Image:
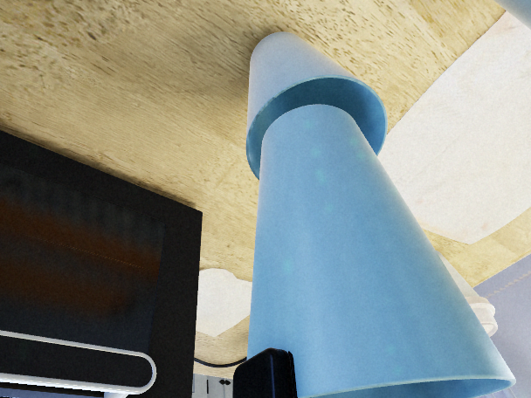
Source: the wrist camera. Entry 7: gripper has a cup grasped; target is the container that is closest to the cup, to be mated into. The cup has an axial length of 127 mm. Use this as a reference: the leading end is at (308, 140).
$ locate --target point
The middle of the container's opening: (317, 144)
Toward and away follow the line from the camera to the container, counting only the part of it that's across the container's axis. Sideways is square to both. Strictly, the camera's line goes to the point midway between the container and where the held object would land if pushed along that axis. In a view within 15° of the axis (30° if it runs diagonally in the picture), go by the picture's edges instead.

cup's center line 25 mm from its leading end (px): (317, 174)
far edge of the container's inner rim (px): (336, 188)
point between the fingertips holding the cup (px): (268, 359)
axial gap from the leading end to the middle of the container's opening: 13 mm
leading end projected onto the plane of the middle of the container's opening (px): (303, 127)

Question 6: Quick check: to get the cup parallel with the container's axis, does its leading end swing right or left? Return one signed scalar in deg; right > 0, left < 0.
-7.3

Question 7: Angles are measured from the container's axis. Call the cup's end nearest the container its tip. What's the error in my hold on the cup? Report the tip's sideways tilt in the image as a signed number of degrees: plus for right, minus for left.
7.3°

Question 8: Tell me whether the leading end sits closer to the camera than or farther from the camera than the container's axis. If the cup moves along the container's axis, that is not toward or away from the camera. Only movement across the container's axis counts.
closer

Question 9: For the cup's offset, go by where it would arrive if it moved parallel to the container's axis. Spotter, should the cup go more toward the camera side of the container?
No

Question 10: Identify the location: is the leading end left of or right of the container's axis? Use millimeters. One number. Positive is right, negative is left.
-3

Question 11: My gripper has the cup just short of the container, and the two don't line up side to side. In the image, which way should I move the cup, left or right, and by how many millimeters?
Right, 3 mm

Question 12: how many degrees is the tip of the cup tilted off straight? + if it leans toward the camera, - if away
+8.7°

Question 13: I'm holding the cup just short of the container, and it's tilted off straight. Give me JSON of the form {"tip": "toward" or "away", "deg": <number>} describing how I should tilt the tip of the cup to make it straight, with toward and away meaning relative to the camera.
{"tip": "away", "deg": 8.7}
